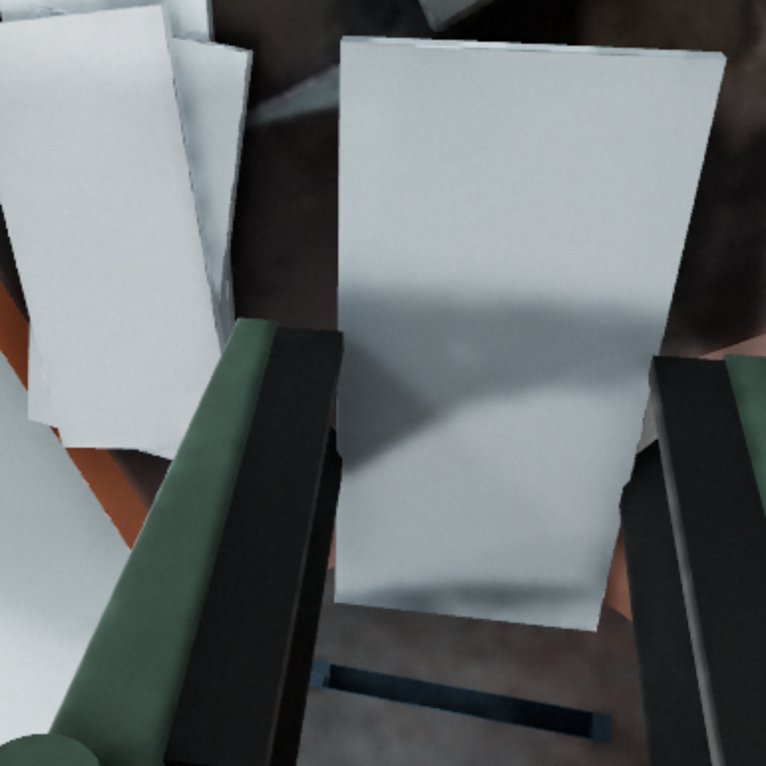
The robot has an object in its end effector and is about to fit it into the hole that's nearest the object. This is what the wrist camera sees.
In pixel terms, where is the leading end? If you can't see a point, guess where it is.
(463, 611)
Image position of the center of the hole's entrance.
(455, 699)
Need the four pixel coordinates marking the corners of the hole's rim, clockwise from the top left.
(329, 664), (592, 713), (592, 738), (321, 686)
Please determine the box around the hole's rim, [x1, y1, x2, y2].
[321, 664, 592, 738]
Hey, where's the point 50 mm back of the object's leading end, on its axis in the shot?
(501, 285)
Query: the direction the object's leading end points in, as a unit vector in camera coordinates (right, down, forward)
[-0.01, 0.84, 0.54]
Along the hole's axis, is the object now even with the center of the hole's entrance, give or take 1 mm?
No
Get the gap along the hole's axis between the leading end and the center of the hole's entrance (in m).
0.0137 m
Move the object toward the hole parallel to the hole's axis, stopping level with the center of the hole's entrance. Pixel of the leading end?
(456, 688)
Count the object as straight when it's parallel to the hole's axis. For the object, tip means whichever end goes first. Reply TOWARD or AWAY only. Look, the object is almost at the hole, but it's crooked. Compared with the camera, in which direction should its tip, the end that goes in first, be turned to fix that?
TOWARD
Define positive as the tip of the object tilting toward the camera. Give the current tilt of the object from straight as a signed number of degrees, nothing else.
-8
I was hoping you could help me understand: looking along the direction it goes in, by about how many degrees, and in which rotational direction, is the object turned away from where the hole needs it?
6° counterclockwise
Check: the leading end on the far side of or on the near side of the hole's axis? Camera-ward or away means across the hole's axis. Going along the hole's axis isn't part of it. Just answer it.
Far side
